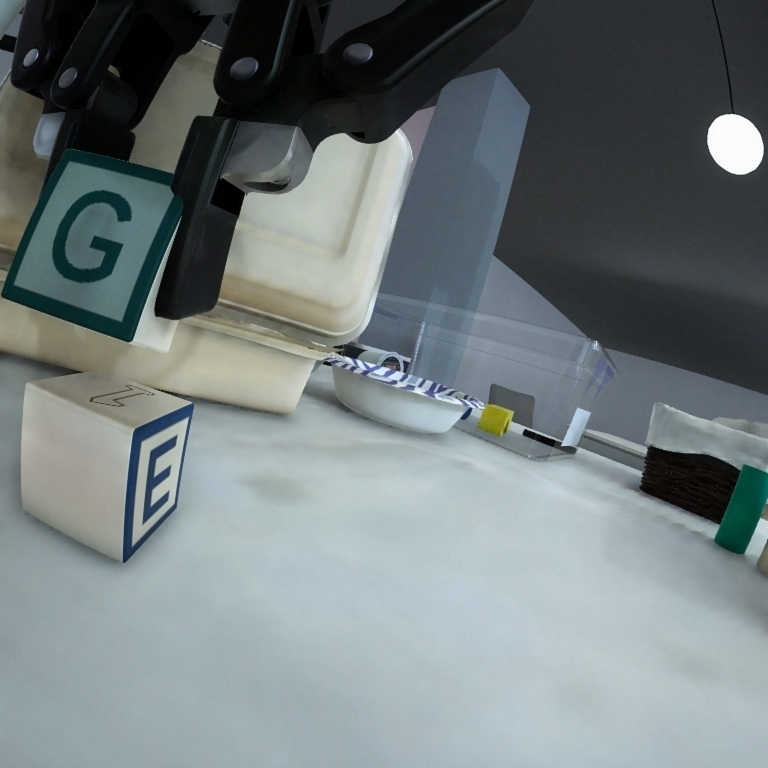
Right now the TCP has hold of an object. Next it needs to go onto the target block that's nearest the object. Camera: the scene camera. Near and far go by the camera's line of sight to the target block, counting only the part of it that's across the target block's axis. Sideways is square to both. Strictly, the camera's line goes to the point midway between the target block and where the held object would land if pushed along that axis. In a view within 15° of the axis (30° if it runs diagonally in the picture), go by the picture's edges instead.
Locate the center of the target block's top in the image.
(114, 393)

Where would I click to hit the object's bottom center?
(89, 329)

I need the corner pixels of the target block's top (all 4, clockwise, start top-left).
(22, 380), (100, 368), (196, 402), (136, 430)

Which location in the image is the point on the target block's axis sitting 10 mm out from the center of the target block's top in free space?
(122, 348)

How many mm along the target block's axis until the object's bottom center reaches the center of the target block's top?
13.1 mm

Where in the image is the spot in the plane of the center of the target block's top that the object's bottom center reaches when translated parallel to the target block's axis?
(78, 391)

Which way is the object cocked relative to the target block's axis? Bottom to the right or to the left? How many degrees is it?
Left, 6 degrees

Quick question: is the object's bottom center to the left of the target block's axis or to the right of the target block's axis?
Left

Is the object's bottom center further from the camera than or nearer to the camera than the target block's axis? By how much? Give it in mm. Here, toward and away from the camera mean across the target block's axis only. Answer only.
Nearer, 3.8 mm

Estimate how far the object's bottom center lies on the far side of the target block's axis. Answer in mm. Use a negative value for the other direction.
-3.8

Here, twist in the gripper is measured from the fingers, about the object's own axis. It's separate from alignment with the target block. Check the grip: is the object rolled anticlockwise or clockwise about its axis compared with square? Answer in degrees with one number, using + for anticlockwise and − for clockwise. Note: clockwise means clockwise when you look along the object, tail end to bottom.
13

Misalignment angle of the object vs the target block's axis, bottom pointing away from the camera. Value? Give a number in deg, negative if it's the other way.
-8

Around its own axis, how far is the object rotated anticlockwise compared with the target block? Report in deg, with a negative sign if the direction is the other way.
12
